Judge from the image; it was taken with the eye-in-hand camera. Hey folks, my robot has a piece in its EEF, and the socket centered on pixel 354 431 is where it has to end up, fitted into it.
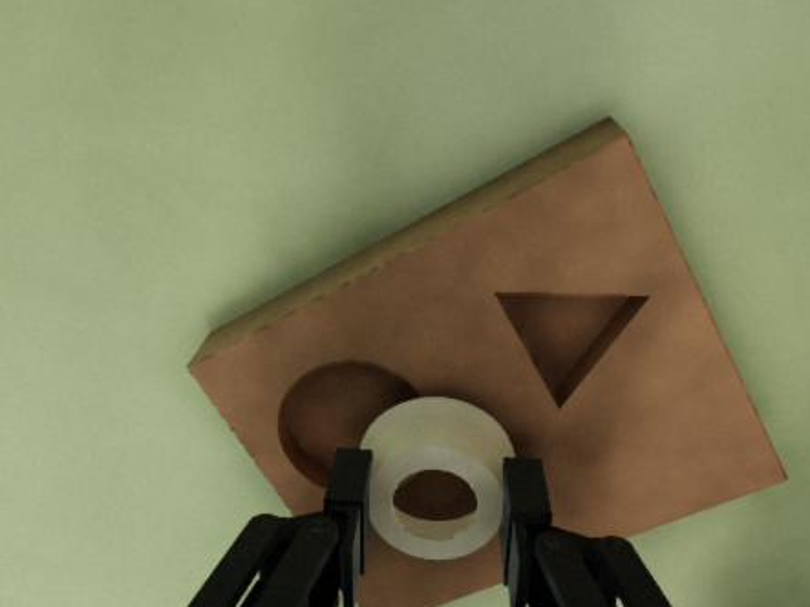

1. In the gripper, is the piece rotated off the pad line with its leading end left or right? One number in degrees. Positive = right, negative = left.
0
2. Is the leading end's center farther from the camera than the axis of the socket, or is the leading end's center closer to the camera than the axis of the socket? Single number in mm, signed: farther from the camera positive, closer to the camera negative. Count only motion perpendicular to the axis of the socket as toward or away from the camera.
1.8
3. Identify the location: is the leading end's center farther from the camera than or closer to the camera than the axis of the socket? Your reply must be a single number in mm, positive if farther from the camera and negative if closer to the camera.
1.8
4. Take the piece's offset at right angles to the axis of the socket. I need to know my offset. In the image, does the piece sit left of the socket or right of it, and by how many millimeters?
Right of it, 19.8 mm
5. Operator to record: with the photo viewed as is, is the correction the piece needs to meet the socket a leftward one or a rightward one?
Leftward
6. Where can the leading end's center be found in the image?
(435, 464)
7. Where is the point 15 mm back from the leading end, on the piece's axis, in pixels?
(434, 503)
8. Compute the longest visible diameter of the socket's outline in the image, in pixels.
157 px
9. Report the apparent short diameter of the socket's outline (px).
134 px
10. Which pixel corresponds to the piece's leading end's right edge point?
(514, 475)
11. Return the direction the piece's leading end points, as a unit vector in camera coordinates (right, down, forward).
[0.13, -0.43, 0.90]
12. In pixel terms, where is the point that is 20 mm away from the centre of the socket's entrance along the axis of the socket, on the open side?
(343, 479)
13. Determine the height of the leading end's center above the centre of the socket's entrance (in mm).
6.4 mm
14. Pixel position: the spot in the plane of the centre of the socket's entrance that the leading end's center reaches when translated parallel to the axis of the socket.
(436, 449)
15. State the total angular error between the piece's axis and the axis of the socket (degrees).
1 degree
